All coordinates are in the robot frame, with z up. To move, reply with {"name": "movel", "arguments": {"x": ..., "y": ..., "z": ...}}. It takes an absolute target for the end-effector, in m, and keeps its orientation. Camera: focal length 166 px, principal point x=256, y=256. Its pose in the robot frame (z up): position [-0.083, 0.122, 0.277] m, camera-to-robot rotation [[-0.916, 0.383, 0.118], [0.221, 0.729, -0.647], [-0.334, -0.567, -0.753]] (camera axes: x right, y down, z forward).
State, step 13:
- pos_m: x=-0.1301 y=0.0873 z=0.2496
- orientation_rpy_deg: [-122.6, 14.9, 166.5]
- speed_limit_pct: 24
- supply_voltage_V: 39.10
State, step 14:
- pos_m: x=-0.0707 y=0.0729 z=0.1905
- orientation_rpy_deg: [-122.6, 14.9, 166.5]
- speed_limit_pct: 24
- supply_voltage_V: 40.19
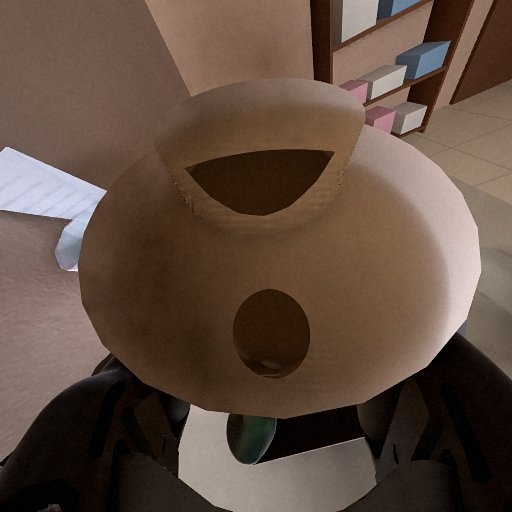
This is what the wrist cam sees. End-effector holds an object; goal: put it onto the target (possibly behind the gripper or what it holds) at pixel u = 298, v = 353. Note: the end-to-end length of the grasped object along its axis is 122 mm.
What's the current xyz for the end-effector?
x=-0.0707 y=0.0729 z=0.1905

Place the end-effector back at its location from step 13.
{"name": "movel", "arguments": {"x": -0.1301, "y": 0.0873, "z": 0.2496}}

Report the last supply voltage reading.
40.19 V

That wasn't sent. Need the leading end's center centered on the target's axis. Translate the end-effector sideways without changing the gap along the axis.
{"name": "movel", "arguments": {"x": -0.0745, "y": 0.0902, "z": 0.1905}}
